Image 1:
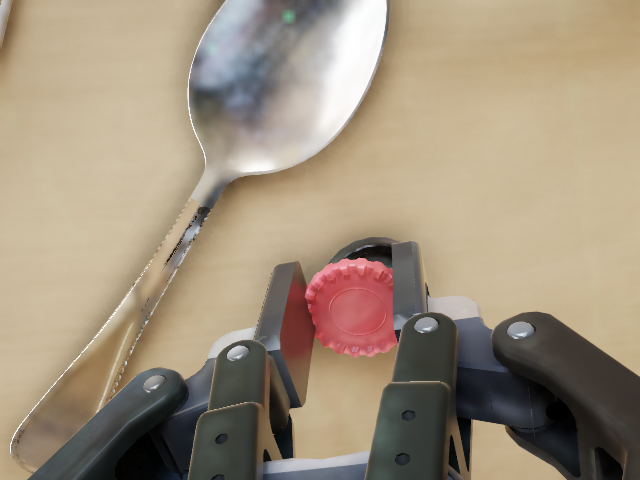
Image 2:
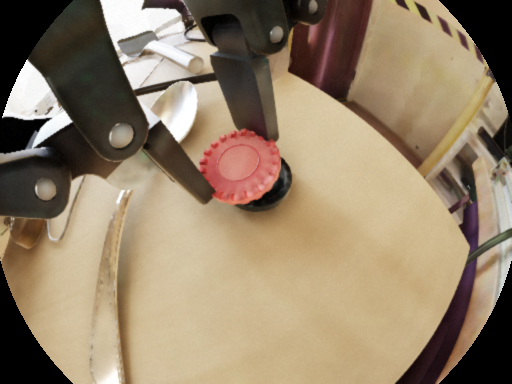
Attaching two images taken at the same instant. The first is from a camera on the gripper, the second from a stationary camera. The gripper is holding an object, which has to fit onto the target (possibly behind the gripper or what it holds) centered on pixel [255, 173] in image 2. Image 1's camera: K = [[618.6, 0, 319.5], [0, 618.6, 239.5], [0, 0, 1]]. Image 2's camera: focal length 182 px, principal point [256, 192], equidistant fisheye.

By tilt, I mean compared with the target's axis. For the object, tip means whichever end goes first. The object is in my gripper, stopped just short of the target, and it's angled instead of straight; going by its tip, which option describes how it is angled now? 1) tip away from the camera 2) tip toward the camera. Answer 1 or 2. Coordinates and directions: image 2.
1

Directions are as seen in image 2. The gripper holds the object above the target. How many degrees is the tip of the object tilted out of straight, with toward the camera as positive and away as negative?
-7°

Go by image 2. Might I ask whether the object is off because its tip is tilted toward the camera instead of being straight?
No

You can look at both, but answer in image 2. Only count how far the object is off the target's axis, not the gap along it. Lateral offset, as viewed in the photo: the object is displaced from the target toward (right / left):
Left

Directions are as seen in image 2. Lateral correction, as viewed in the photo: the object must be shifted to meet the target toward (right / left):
Right

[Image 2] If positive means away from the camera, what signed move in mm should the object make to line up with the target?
+2.2 mm

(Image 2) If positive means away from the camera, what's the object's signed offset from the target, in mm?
-2.2 mm

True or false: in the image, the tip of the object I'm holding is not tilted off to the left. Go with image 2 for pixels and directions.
True

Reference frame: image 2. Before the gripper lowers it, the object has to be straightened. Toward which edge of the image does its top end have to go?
Right

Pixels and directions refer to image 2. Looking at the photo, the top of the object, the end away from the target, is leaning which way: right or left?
left
